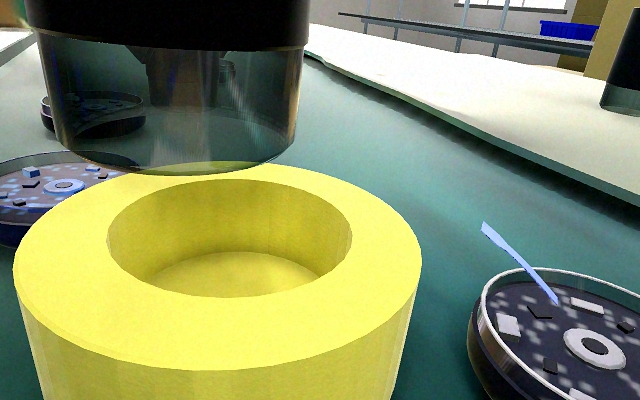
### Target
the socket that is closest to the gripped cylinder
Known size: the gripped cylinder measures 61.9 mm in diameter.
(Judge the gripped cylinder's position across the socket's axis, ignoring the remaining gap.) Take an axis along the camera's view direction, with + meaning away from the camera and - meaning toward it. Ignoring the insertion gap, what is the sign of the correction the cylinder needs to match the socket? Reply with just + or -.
-
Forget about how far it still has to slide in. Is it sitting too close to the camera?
No
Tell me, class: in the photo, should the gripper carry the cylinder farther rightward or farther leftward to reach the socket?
It should carry it farther rightward.
